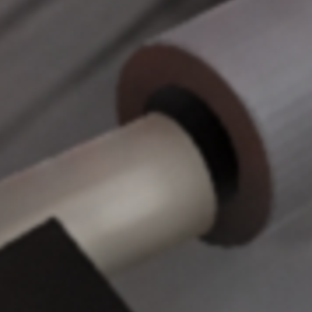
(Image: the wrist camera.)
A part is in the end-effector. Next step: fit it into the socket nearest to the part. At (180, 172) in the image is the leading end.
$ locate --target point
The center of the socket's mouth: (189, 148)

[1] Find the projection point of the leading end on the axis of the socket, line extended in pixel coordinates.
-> (179, 154)
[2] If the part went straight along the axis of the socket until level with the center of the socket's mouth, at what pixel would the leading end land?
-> (191, 166)
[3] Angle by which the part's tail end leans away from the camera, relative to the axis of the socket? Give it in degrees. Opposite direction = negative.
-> 10
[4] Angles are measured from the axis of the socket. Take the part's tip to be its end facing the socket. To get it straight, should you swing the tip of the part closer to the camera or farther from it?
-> farther
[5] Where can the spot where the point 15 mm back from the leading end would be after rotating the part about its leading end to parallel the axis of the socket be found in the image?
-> (85, 227)
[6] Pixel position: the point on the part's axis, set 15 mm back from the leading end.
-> (72, 223)
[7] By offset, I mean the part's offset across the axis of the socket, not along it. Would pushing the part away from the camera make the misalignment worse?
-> Yes
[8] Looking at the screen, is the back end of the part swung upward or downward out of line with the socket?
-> upward
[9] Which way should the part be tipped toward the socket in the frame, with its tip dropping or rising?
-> rising
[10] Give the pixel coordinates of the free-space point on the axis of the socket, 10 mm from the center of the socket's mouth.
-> (126, 184)
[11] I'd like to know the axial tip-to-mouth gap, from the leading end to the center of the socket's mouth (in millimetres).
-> 1.7 mm
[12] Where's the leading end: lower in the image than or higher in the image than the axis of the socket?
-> Lower
